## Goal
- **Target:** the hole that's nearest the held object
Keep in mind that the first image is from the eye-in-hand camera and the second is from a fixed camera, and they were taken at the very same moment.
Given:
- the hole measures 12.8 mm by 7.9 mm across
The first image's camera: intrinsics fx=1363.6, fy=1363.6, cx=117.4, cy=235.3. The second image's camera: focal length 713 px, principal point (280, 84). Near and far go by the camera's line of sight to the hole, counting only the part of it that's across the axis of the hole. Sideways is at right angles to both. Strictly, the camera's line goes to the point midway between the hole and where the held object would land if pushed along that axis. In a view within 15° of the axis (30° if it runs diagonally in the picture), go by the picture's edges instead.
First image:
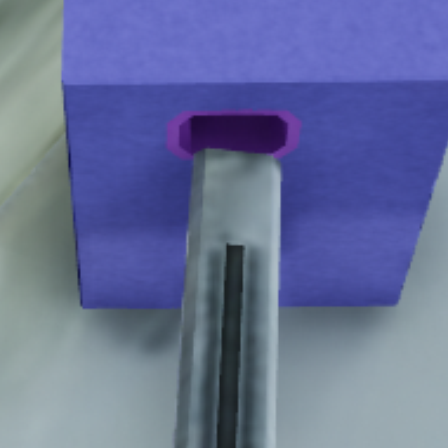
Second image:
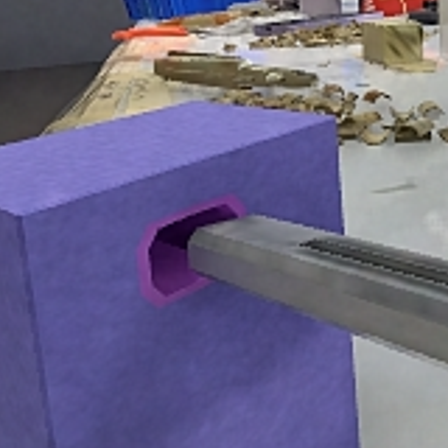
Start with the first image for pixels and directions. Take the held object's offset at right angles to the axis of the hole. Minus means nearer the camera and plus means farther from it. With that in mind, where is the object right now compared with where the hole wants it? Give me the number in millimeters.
-2 mm

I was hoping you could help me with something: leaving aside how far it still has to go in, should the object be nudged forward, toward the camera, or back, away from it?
back

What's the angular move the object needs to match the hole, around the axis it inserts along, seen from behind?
5 degrees counterclockwise

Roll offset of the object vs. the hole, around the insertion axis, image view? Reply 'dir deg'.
cw 5

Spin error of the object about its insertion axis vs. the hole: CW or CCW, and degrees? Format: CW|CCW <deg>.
CW 5

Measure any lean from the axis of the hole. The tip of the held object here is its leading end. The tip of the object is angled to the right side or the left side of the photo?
It is angled to the right side.

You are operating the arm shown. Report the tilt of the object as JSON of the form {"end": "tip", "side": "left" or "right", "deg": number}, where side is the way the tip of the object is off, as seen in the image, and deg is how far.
{"end": "tip", "side": "right", "deg": 5}

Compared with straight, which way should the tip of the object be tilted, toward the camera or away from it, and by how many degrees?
Toward the camera, 4°

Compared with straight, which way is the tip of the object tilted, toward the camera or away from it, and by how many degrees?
Away from the camera, 4°

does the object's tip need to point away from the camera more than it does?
no
